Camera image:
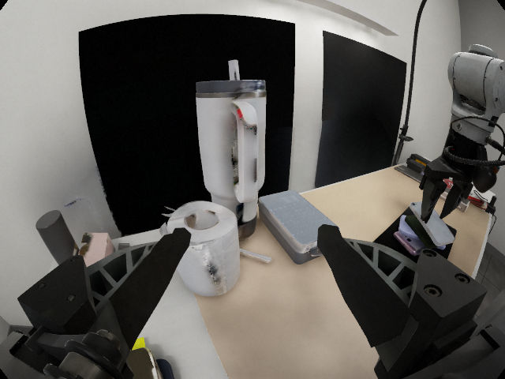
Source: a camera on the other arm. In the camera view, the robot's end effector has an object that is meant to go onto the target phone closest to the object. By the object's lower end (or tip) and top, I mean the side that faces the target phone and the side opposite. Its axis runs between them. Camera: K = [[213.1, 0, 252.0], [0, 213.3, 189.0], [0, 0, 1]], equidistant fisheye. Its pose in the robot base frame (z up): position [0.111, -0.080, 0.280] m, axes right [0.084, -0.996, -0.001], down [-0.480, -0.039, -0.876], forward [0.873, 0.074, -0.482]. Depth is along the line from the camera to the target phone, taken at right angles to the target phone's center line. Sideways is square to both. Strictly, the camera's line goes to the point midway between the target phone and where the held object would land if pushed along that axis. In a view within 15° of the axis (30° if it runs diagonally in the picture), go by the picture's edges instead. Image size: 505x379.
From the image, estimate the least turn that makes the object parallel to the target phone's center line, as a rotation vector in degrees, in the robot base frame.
[0, 7, 0]

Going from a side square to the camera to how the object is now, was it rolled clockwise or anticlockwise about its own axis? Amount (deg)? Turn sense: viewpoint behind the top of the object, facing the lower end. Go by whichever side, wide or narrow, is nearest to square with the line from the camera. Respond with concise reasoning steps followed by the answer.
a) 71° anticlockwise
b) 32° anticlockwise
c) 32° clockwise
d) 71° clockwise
Across its lower end, its midline runs from (417, 204) to (446, 244)
Square to the camera, that would run from (409, 207) to (452, 239)
So it's rolled about 32° clockwise
Answer: c

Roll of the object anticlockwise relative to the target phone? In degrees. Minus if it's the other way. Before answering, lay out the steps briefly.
Across its lower end, its midline runs from (417, 204) to (446, 244)
Matched to the target phone, that would run from (417, 204) to (446, 244)
So it's rolled about 0°
Answer: 0

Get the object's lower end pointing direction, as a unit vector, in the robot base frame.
[0.12, 0.00, -0.99]

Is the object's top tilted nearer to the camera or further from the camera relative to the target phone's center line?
Nearer

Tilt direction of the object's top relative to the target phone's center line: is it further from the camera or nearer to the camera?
Nearer

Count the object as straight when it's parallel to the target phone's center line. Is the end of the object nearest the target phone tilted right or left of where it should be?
left

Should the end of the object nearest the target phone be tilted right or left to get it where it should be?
right

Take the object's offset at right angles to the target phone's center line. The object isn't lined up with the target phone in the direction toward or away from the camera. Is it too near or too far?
Too near

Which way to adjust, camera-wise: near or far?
Far.
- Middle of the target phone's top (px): (427, 228)
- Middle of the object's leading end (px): (431, 223)
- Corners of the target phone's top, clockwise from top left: (404, 215), (424, 213), (449, 241), (429, 245)
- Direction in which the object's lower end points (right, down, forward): [0.01, 0.81, 0.59]
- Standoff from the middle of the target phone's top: 23.0 mm
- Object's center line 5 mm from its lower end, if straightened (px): (432, 221)
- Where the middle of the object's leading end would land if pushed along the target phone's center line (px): (426, 232)
